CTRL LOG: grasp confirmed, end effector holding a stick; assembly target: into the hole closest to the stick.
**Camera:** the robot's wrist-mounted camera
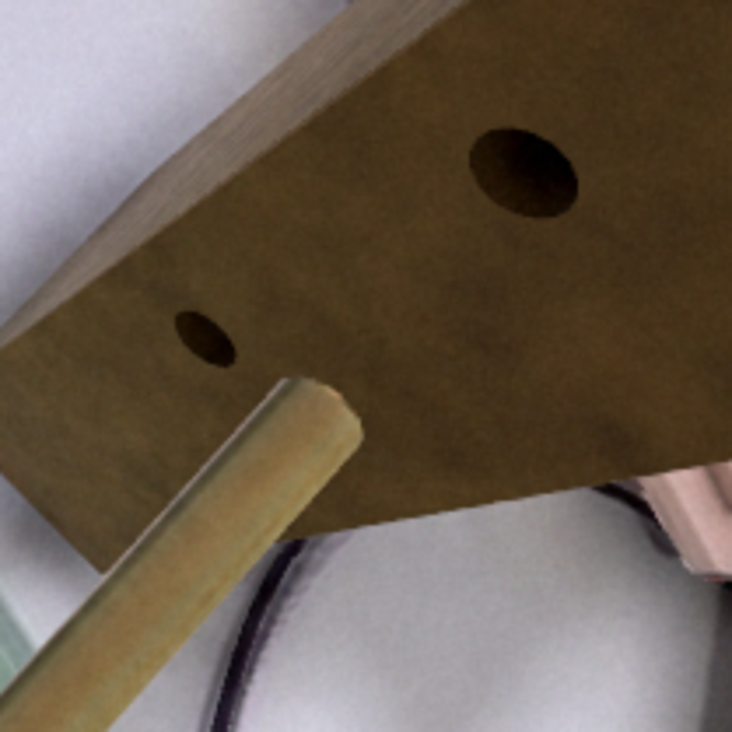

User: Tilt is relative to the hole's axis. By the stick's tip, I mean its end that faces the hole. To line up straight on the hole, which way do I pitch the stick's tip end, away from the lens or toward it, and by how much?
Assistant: Away from the lens, 4°

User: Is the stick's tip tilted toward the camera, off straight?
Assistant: Yes.

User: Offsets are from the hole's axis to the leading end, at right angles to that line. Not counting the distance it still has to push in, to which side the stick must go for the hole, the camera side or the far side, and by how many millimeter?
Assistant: To the far side, 3.7 mm.
